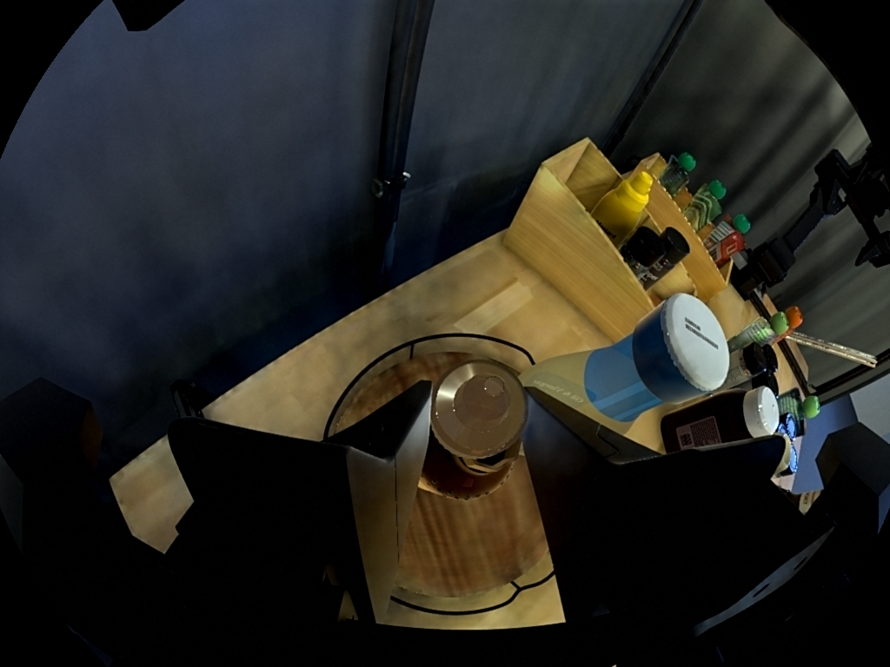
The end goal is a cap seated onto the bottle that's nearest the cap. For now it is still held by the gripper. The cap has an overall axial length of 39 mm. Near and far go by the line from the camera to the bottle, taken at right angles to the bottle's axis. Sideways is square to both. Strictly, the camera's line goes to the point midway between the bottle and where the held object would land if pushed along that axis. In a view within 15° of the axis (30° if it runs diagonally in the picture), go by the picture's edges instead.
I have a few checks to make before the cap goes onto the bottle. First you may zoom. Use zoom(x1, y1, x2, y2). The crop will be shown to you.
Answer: zoom(380, 330, 590, 540)
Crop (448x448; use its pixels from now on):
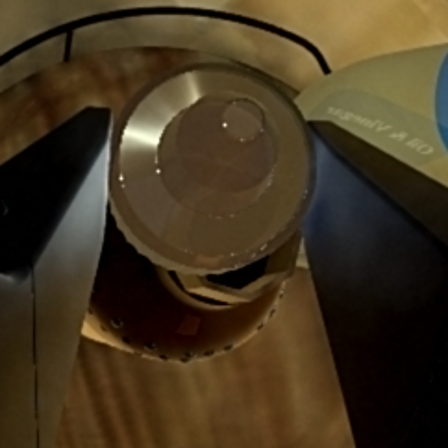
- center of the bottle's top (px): (243, 235)

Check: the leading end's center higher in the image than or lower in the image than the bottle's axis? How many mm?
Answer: higher, 12 mm

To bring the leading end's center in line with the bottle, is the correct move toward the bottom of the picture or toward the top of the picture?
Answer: down
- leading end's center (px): (201, 181)
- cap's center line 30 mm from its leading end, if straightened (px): (268, 132)
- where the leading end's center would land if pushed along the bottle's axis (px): (174, 200)
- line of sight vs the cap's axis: 12°

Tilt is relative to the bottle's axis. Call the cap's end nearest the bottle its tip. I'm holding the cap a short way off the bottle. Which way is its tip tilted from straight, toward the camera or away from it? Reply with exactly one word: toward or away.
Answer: away

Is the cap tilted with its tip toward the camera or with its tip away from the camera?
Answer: It's tilted 9° with its tip away from the camera.
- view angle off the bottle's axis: 20°

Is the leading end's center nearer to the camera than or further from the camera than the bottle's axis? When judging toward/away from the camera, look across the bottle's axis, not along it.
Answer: nearer

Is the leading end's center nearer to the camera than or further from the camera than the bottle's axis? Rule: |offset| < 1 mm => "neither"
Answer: nearer
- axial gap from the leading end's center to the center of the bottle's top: 18 mm
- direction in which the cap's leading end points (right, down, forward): [-0.03, 0.41, 0.91]
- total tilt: 9°
